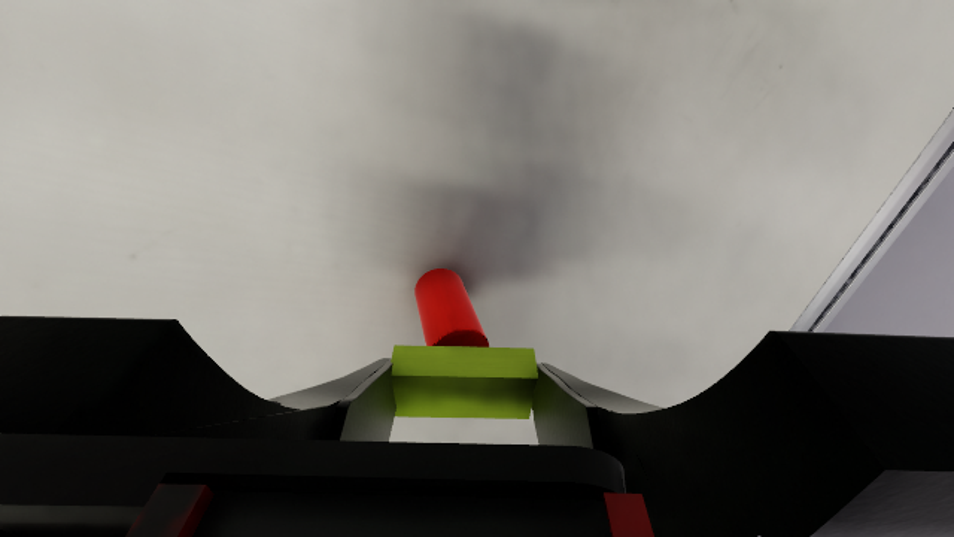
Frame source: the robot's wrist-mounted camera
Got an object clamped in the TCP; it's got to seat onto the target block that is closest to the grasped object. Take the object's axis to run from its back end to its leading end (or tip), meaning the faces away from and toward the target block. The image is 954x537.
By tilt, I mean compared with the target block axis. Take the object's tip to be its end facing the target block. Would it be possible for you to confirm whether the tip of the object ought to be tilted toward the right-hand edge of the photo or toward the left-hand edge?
It ought to be tilted toward the left-hand edge.
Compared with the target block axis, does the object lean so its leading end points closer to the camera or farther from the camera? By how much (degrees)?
8° closer
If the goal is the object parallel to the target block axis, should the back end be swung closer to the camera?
Yes
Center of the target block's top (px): (460, 354)
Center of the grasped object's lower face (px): (463, 368)
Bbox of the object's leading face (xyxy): [393, 344, 534, 389]
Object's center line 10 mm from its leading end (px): (463, 391)
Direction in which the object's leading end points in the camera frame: [-0.01, -0.63, 0.78]
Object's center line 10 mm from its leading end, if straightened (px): (469, 387)
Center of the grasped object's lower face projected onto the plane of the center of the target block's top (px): (459, 354)
